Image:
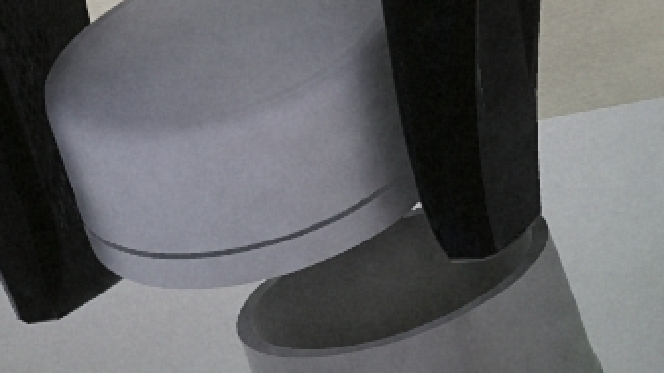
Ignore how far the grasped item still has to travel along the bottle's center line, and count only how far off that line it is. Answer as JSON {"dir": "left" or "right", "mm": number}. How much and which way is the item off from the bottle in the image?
{"dir": "left", "mm": 8}
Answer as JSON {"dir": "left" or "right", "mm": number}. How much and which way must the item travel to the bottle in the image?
{"dir": "right", "mm": 8}
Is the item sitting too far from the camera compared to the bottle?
Yes
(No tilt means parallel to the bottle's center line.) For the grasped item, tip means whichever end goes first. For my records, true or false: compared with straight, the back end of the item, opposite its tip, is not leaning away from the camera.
True
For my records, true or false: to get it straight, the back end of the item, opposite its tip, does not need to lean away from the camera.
False
